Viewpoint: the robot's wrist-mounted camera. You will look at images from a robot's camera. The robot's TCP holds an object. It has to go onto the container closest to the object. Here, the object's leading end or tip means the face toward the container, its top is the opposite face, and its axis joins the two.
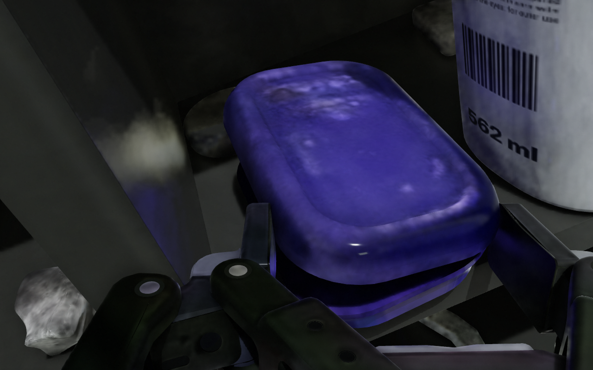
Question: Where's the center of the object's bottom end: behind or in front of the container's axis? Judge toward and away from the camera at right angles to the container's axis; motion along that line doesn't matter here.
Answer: In front

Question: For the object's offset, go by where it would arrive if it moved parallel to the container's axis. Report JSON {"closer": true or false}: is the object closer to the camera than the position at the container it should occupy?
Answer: {"closer": true}

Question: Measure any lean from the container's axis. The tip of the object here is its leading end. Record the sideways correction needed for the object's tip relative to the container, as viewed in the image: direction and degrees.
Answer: Right, 16°

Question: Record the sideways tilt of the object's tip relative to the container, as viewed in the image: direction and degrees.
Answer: Left, 16°

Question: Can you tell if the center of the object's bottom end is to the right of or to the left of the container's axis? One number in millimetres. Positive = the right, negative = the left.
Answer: 3

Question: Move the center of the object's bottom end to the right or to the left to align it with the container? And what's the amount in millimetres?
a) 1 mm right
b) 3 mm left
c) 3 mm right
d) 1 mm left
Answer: b
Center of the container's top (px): [345, 188]
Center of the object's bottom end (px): [346, 156]
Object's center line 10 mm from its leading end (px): [348, 133]
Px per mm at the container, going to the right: 2.6
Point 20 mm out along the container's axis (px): [334, 147]
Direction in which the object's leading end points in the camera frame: [-0.02, 0.76, 0.65]
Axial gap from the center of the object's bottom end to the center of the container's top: 18 mm
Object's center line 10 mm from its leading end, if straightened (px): [340, 134]
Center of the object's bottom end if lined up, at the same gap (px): [335, 152]
